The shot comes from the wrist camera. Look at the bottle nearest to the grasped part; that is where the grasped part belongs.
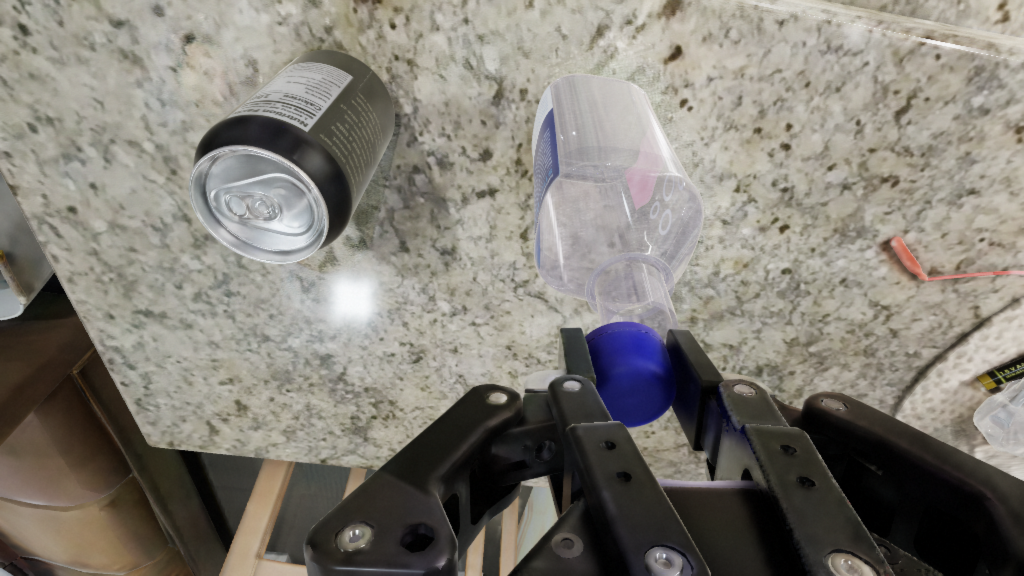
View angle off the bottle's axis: 45°
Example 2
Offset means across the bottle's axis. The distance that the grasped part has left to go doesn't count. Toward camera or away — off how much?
6 mm away from the camera.
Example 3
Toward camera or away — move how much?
6 mm toward the camera.
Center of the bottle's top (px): (639, 328)
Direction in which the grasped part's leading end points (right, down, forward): [0.02, -0.56, 0.83]
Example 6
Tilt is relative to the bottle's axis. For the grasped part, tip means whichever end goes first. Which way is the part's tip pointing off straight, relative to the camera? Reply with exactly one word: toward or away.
away
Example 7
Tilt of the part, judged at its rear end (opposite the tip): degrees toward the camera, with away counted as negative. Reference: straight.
5°
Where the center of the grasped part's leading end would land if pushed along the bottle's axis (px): (617, 345)
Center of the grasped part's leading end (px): (620, 356)
